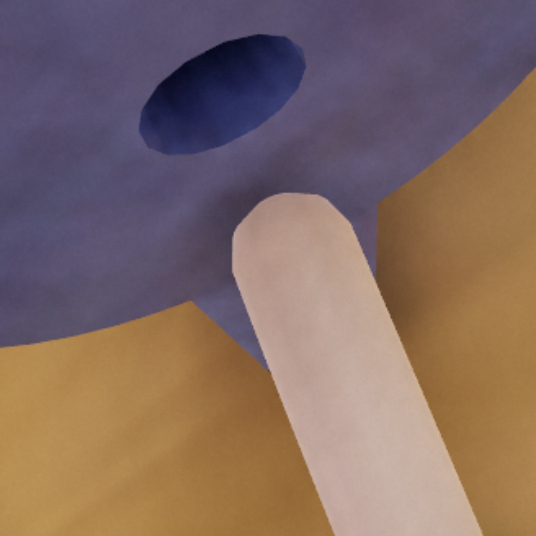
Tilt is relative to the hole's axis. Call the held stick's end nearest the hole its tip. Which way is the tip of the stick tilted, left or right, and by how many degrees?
Right, 5.7 degrees
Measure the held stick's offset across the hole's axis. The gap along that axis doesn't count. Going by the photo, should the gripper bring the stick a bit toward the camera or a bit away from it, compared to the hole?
A bit toward the camera, 9 mm.
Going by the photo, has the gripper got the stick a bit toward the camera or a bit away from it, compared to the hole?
A bit away from the camera, 9 mm.
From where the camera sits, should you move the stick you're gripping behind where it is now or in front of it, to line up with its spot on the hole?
In front
